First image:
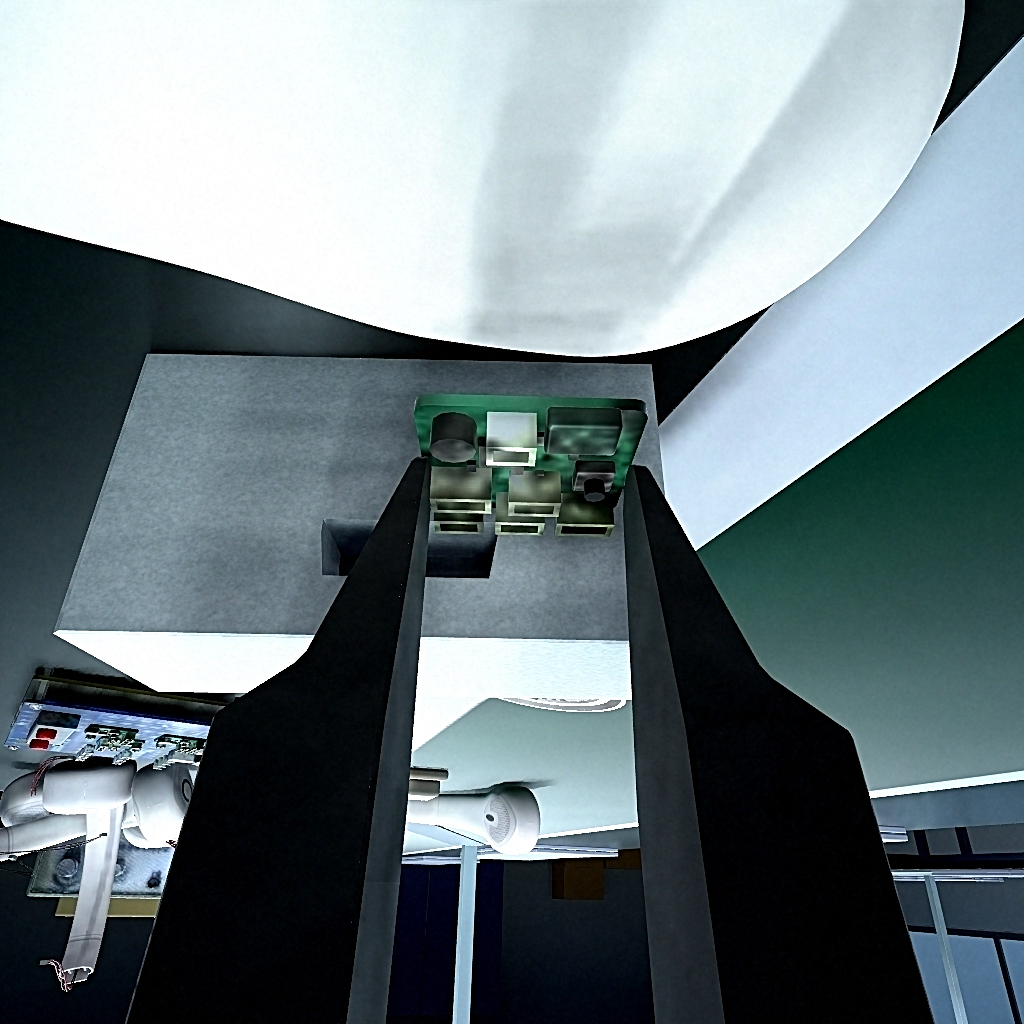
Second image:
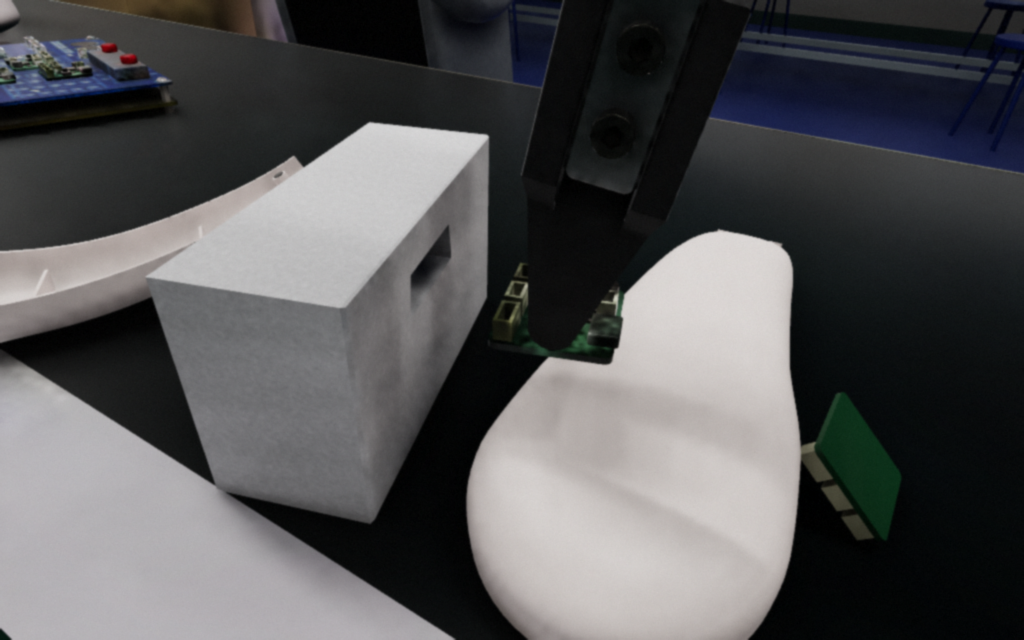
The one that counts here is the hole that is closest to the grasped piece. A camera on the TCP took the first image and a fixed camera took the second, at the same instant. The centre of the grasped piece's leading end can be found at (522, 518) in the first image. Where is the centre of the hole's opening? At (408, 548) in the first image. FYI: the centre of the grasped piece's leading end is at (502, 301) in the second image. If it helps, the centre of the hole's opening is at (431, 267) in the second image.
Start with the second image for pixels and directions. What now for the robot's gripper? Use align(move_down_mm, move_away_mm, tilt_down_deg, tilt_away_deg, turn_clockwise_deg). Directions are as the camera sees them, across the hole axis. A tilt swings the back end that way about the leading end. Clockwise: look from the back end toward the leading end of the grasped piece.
align(-4.9, 17.8, 1, 2, 0)
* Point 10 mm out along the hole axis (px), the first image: (400, 519)
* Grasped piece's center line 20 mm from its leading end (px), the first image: (531, 435)
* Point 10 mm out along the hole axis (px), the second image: (473, 273)
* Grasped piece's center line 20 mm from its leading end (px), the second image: (604, 314)
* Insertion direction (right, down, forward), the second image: [-0.97, -0.15, 0.17]
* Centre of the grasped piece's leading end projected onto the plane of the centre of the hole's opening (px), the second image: (402, 285)
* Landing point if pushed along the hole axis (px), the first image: (518, 580)
